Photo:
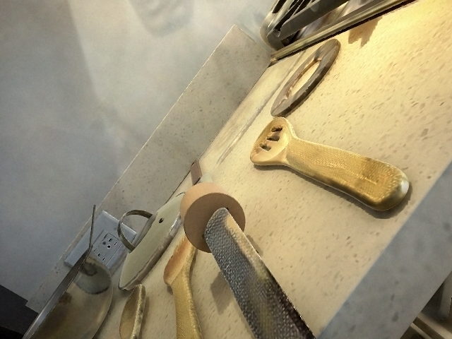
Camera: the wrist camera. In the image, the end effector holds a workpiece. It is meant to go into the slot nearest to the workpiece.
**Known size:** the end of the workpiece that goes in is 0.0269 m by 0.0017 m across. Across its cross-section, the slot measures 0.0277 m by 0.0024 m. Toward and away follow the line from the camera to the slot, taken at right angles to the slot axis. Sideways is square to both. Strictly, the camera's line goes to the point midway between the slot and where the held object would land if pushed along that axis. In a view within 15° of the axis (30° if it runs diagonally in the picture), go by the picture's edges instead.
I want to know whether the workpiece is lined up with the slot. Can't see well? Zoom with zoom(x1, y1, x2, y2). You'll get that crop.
zoom(150, 160, 280, 290)
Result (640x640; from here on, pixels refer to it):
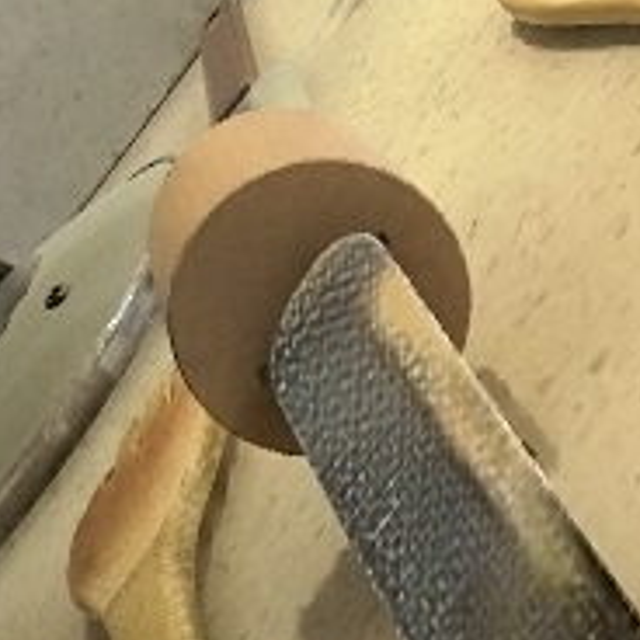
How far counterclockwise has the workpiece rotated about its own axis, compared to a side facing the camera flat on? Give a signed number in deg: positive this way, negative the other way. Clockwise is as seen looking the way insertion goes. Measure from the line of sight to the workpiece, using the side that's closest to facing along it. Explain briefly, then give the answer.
Across its leading end, its midline runs from (275, 325) to (331, 240)
Square to the camera, that would run from (258, 311) to (348, 254)
So it's rolled about 29° counterclockwise
Answer: 29
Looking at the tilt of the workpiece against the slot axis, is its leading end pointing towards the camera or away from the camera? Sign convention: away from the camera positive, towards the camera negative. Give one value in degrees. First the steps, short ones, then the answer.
If it were straight, the workpiece would be seen about 16° from end-on
It's seen about 36° from end-on
Its rear end leans 36 - 16 = 20° away from the camera, so its leading end points towards the camera
Answer: -20
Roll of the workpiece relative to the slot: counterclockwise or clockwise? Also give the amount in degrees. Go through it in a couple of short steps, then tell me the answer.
Across its leading end, its midline runs from (275, 325) to (331, 240)
Matched to the slot, that would run from (267, 320) to (340, 245)
So it's rolled about 13° counterclockwise
Answer: 13° counterclockwise
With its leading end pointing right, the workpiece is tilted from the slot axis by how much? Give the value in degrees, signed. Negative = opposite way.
-1
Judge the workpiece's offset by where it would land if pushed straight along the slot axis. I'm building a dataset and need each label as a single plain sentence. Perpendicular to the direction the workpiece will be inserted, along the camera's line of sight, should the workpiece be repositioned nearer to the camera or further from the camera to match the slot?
It should be repositioned further from the camera.
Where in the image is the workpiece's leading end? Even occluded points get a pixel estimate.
(303, 283)
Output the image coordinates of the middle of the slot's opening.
(322, 309)
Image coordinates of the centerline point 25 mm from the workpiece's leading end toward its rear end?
(364, 379)
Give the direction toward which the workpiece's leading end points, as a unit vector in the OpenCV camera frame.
[-0.34, -0.39, 0.85]
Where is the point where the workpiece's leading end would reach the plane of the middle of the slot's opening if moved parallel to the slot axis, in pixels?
(300, 277)
